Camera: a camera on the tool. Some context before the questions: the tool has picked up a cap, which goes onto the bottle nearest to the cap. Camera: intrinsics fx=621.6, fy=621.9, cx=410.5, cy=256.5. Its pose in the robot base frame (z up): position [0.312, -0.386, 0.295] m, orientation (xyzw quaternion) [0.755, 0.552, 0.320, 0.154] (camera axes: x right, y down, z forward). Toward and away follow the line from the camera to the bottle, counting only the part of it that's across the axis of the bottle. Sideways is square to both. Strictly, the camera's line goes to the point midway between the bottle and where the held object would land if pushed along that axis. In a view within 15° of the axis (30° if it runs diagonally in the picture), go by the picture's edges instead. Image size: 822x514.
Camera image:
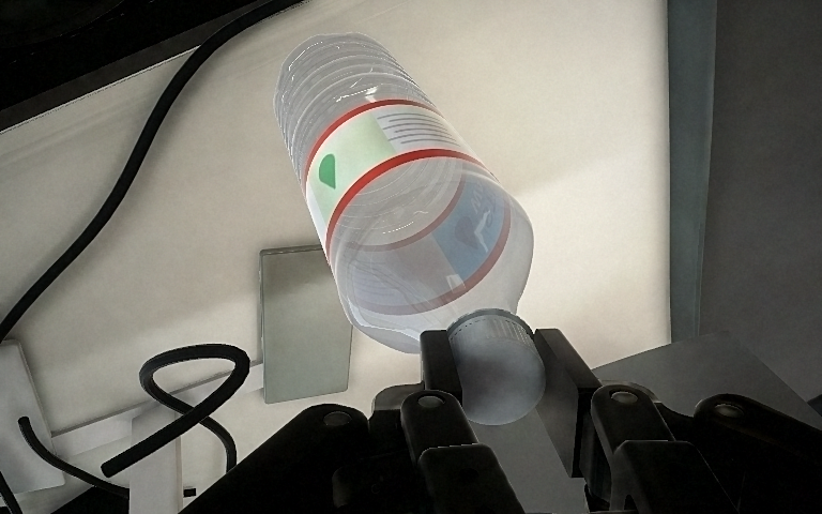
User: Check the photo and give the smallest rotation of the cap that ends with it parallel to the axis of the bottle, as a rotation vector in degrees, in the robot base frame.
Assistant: [-11, 20, 0]
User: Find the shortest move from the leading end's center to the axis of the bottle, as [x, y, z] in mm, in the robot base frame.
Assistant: [0.1, -0.1, 0.0]
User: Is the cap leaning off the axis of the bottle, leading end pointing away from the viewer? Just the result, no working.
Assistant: yes
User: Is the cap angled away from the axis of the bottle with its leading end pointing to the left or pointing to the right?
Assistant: right
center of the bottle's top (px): (478, 338)
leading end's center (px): (486, 352)
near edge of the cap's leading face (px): (466, 312)
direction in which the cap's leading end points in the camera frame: [-0.04, -0.36, 0.93]
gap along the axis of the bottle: 5.7 mm
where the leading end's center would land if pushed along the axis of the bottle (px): (478, 338)
